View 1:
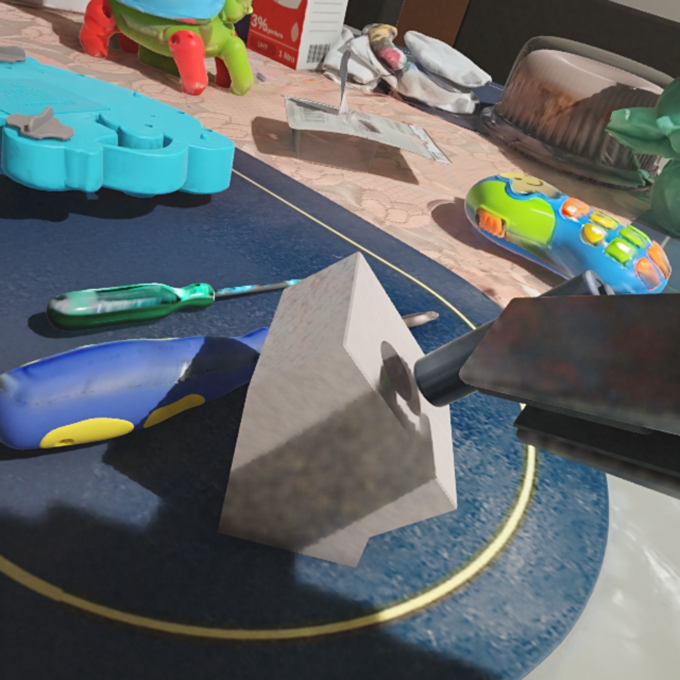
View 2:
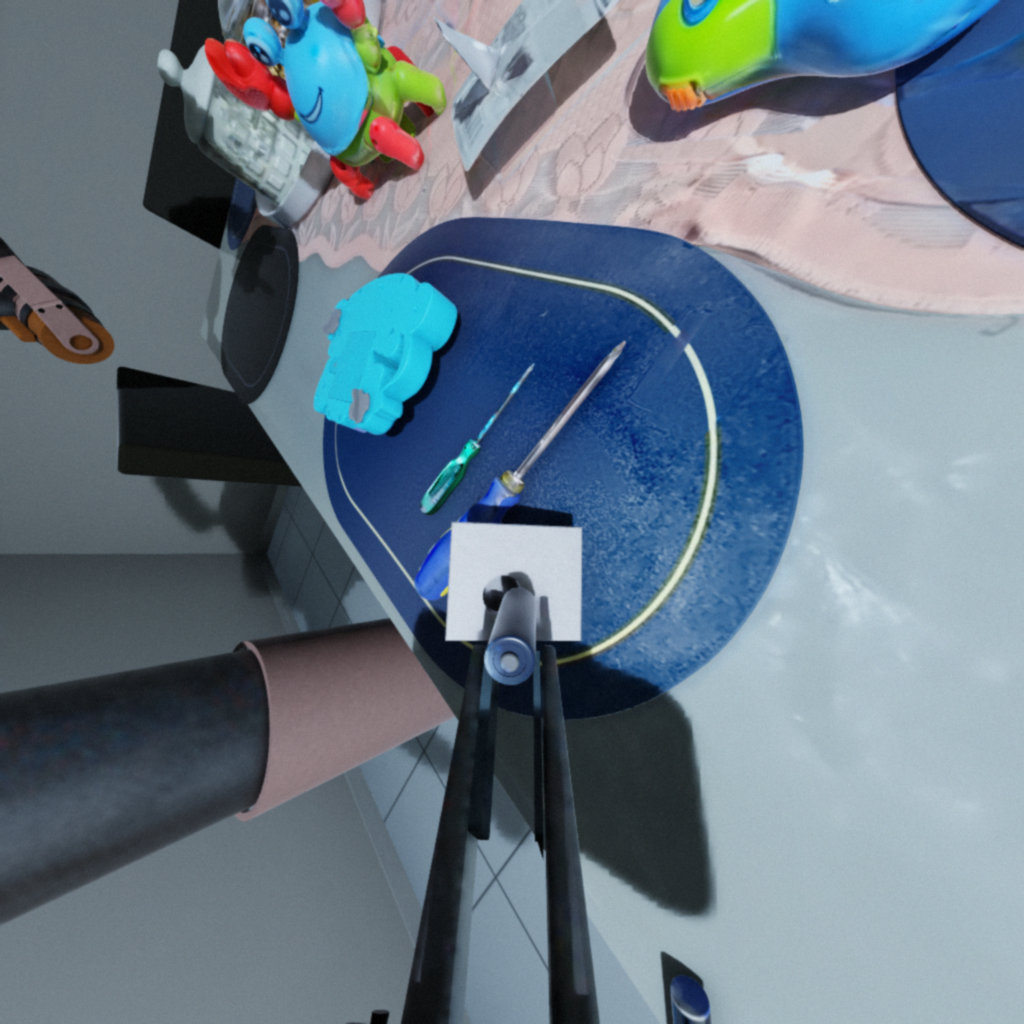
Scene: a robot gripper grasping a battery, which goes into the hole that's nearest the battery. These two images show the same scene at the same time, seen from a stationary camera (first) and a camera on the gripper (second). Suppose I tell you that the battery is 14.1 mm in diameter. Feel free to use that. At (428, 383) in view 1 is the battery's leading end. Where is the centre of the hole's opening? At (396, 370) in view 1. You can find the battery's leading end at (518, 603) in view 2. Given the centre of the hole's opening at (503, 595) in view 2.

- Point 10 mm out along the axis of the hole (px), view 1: (430, 356)
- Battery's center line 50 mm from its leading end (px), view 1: (610, 294)
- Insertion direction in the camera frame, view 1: [-0.85, 0.39, 0.35]
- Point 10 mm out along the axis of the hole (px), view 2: (505, 598)
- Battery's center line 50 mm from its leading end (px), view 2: (509, 662)
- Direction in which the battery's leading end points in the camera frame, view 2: [0.07, -0.05, 1.00]
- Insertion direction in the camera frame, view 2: [-0.12, 0.11, 0.99]
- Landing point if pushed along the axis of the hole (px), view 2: (516, 601)
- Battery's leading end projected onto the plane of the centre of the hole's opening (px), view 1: (407, 392)

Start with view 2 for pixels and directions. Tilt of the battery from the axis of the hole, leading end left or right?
Right

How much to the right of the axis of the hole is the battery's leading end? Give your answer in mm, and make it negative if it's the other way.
+6

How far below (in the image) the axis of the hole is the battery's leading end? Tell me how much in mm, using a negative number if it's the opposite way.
+3

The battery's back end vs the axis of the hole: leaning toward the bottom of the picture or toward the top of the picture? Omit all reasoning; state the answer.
Down

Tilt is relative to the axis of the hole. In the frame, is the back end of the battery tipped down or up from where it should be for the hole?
down
